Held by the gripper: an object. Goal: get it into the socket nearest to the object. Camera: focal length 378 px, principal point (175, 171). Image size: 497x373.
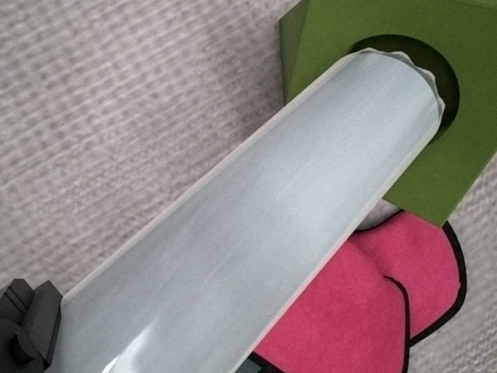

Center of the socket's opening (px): (384, 97)
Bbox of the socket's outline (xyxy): [324, 34, 459, 153]
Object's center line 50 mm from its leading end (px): (306, 175)
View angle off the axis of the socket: 29.5°
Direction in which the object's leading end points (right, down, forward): [0.72, -0.59, 0.37]
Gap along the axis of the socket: 7.4 mm
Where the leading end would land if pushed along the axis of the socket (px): (388, 92)

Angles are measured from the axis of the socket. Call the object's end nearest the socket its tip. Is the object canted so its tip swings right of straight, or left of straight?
Right

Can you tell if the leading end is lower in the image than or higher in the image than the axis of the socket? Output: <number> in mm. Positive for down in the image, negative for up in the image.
-2.7

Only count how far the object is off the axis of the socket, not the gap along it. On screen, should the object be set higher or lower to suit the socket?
lower

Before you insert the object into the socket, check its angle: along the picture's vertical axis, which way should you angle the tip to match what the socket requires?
Down

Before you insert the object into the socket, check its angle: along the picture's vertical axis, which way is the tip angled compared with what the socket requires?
Up
